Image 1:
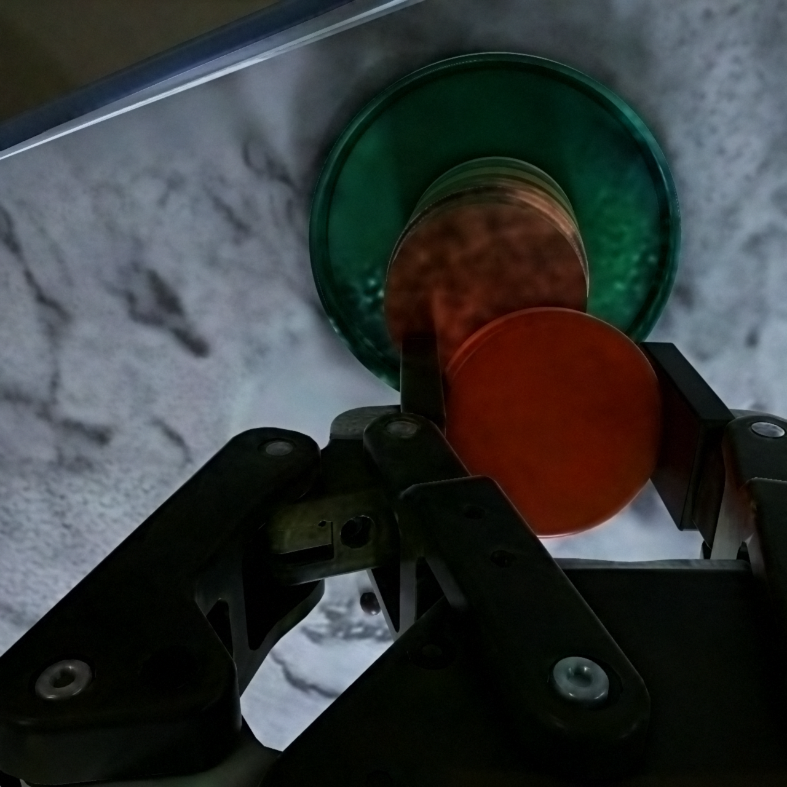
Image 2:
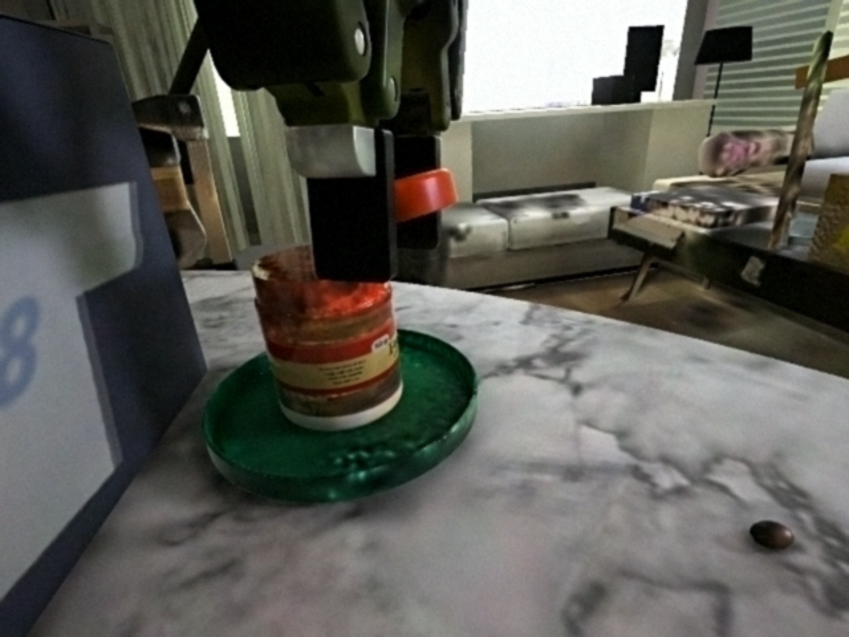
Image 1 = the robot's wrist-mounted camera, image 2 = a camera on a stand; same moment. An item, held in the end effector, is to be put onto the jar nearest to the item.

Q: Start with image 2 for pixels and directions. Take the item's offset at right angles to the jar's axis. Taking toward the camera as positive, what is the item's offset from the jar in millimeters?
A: -3 mm

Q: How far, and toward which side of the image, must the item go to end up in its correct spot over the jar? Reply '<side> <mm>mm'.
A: left 23mm

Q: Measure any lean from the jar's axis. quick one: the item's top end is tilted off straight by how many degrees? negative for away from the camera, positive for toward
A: -11°

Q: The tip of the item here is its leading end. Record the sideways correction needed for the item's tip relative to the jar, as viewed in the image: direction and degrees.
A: Left, 11°

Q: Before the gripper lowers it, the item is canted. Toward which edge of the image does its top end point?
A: Left

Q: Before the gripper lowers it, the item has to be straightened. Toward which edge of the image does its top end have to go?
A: Right
